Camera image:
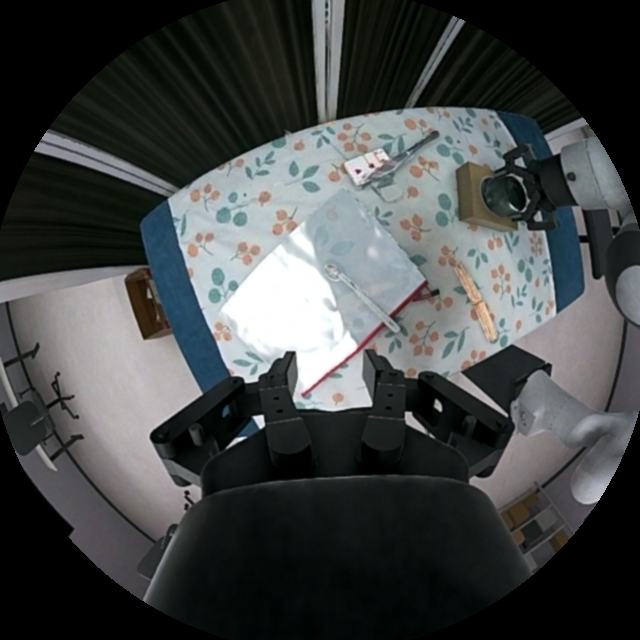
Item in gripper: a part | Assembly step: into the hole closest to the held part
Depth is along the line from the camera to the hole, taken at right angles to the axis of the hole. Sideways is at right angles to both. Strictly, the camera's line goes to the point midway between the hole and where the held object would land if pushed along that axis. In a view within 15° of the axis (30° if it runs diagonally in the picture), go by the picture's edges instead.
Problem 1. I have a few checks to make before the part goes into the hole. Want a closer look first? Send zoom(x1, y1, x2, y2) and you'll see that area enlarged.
zoom(420, 150, 520, 250)
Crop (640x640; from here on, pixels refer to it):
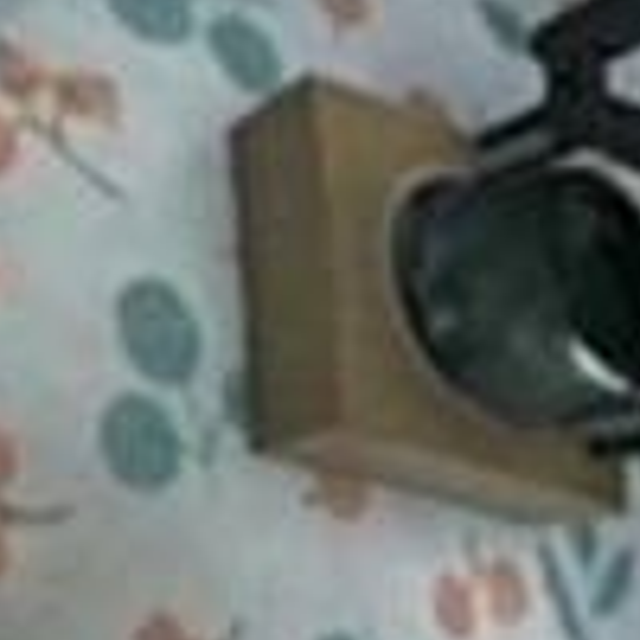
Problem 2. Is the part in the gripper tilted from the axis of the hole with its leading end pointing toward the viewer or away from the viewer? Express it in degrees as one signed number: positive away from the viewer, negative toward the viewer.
-2
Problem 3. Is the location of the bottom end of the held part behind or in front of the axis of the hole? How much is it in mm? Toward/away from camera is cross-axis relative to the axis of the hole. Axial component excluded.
Hard to tell from this view: probably between 8.0 mm in front and 5.0 mm behind. I'd look again from closer, or from another side.
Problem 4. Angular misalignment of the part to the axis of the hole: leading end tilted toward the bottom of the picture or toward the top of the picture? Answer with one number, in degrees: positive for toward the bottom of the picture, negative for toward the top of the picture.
-1
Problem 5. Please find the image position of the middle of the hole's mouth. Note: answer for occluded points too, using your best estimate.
(486, 295)
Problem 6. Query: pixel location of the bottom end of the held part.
(503, 307)
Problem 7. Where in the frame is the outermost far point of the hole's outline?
(557, 271)
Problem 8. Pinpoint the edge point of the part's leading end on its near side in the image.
(427, 334)
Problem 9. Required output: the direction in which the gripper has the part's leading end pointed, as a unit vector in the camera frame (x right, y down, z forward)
[-0.01, -0.23, 0.97]
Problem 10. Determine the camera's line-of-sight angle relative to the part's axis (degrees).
48
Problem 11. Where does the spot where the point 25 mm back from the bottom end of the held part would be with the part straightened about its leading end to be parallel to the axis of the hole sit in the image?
(556, 289)
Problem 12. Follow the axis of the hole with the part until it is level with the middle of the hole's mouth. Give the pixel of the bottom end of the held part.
(480, 315)
